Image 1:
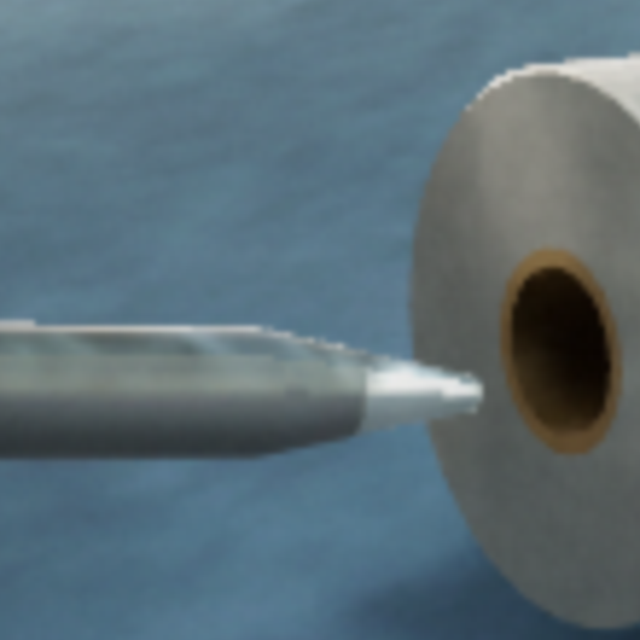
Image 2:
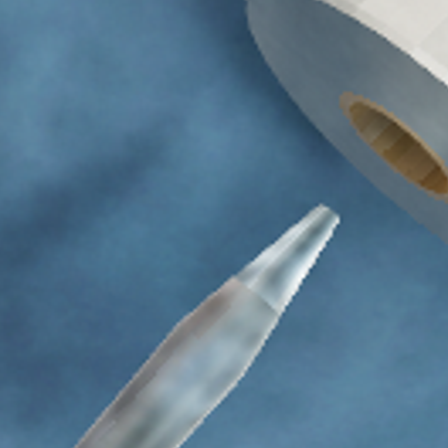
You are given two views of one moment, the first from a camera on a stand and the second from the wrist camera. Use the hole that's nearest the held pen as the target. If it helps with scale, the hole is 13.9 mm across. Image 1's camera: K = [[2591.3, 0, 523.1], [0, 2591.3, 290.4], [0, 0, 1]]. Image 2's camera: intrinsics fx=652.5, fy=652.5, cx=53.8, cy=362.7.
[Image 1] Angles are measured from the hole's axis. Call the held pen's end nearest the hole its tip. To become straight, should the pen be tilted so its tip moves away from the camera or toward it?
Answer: It should be tilted so its tip moves toward the camera.
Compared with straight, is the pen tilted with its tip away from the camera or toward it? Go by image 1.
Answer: It's tilted with its tip away from the camera.
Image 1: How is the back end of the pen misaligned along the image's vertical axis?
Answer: Tilted up
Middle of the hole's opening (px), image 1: (558, 351)
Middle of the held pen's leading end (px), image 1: (471, 393)
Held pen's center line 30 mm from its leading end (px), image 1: (138, 393)
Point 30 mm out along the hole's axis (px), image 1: (230, 405)
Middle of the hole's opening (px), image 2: (398, 149)
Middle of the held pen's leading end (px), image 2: (329, 212)
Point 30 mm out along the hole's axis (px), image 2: (194, 342)
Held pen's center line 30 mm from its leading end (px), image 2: (158, 408)
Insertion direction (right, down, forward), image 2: [0.66, -0.68, -0.31]
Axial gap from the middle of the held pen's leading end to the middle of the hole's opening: 8.9 mm
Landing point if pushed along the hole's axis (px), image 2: (393, 151)
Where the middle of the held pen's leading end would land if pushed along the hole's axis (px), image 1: (563, 377)
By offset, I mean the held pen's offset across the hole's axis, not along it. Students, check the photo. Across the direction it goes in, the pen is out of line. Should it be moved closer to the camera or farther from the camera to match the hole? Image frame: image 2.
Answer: Closer
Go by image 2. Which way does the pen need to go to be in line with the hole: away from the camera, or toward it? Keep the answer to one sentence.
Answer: It needs to go toward the camera.
